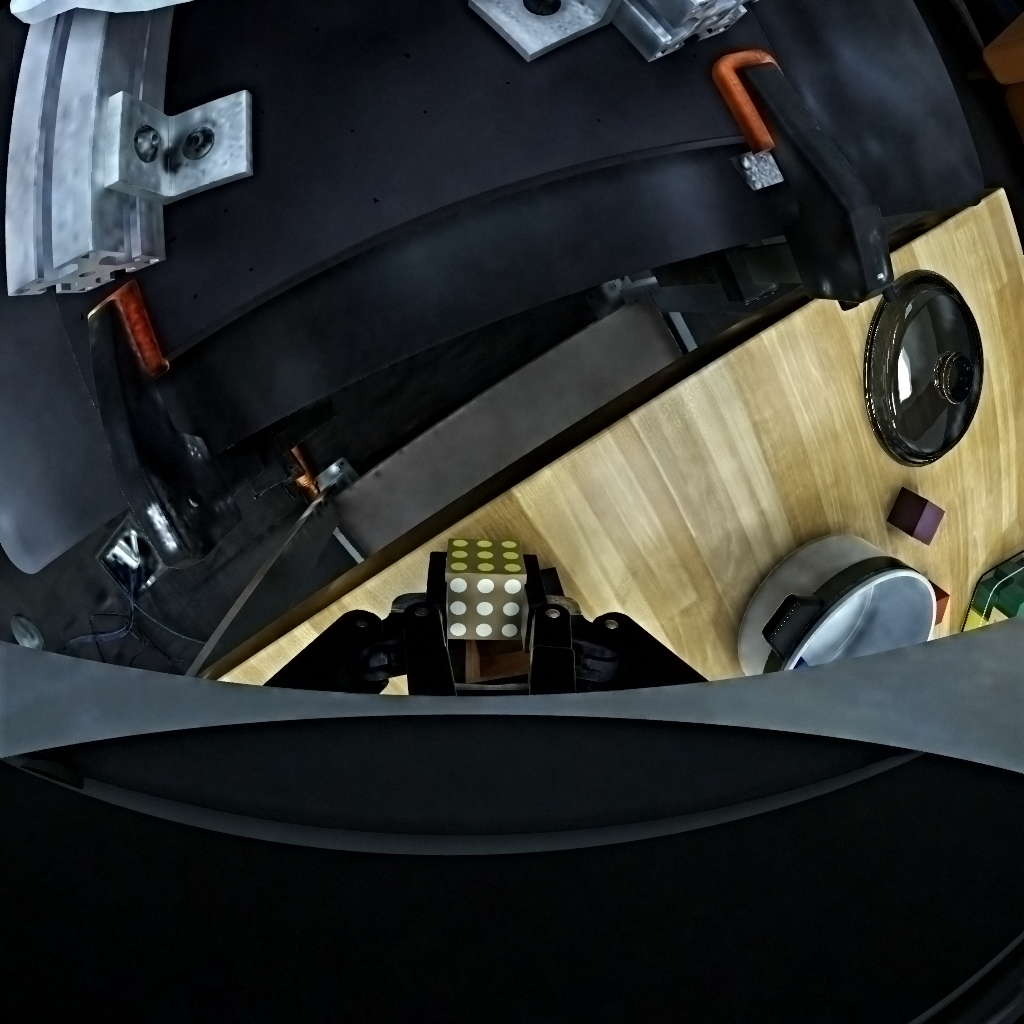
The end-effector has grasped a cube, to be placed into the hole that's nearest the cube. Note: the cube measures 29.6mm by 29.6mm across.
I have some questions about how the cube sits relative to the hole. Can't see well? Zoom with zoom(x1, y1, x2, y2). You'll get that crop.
zoom(340, 490, 560, 710)
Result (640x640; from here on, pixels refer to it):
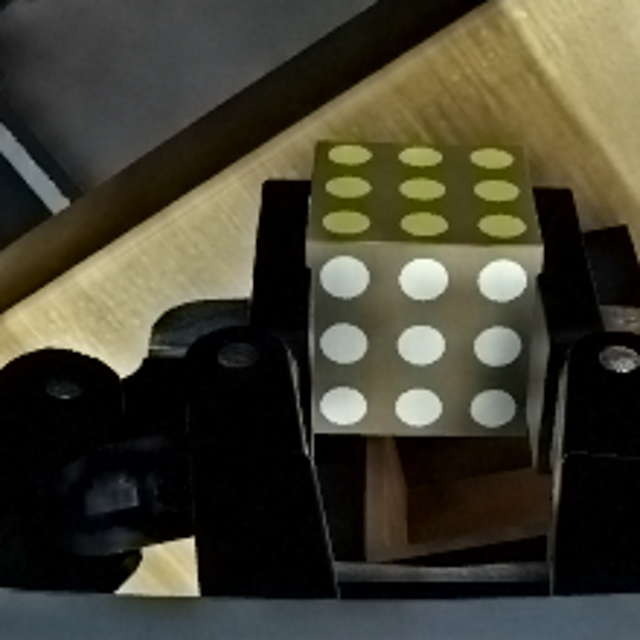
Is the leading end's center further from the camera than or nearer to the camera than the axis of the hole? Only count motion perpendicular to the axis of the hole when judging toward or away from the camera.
further
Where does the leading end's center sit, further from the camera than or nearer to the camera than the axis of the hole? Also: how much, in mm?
further, 7 mm
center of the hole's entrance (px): [503, 448]
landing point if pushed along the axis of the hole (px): [429, 433]
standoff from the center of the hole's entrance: 10 mm
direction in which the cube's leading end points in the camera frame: [-0.06, 0.93, 0.37]
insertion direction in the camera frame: [0.16, 0.91, 0.38]
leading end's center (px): [415, 375]
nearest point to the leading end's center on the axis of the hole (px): [491, 389]
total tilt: 12.9°
